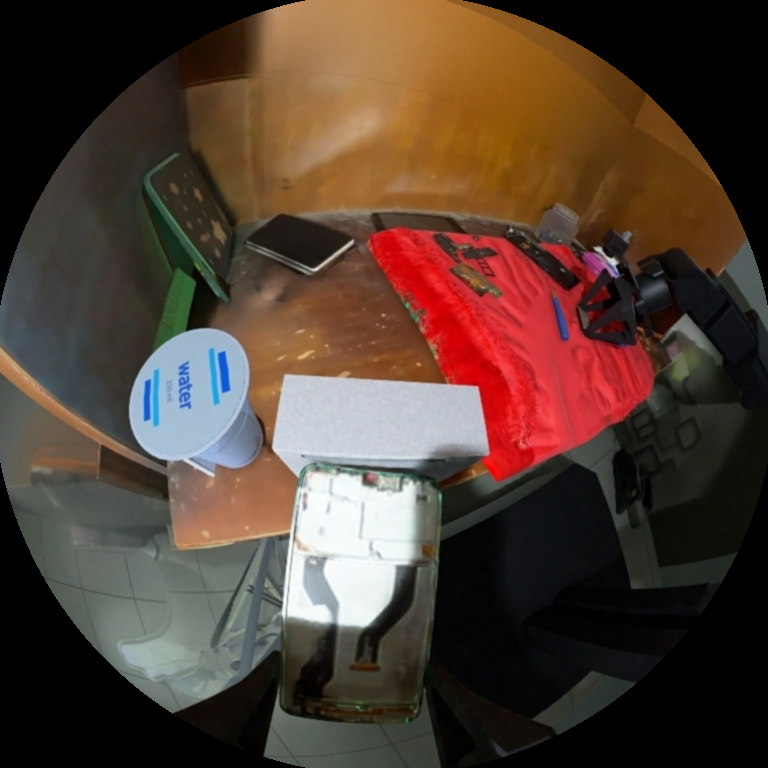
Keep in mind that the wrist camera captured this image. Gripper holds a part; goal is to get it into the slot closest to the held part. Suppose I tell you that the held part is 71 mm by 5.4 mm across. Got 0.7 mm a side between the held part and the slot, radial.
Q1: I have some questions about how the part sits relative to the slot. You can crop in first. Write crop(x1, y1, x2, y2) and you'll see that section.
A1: crop(200, 380, 550, 730)
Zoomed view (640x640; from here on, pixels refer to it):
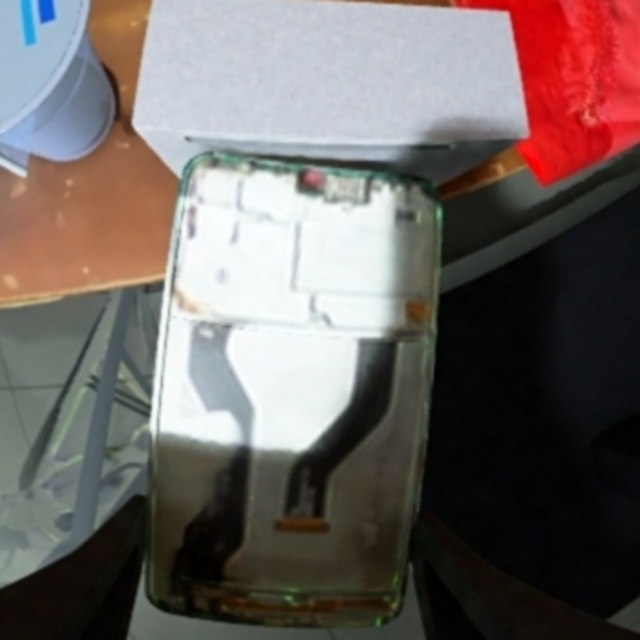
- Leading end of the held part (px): (315, 167)
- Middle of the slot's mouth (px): (323, 146)
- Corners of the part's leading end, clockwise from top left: (198, 148), (431, 175), (425, 178), (201, 153)
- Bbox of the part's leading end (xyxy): [198, 148, 431, 178]
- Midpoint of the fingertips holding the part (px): (281, 524)
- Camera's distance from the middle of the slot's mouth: 13.1 cm
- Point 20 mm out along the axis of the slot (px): (324, 222)
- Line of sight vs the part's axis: 79 degrees
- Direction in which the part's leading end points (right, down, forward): [0.08, -0.86, 0.50]
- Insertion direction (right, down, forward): [-0.01, -0.87, 0.50]
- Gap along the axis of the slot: 4 mm
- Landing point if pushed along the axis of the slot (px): (315, 152)
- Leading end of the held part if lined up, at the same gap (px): (323, 161)
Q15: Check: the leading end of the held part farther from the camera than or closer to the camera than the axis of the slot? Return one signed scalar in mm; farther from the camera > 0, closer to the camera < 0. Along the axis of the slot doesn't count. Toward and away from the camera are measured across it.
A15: 7
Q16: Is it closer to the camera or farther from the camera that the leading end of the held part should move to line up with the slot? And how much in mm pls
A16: Closer, 7 mm
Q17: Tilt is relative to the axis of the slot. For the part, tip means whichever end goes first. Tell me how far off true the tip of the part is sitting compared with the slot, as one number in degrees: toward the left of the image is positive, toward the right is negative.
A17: -5°
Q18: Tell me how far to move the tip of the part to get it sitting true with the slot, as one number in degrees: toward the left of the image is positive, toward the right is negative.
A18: 5°
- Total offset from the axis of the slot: 7 mm
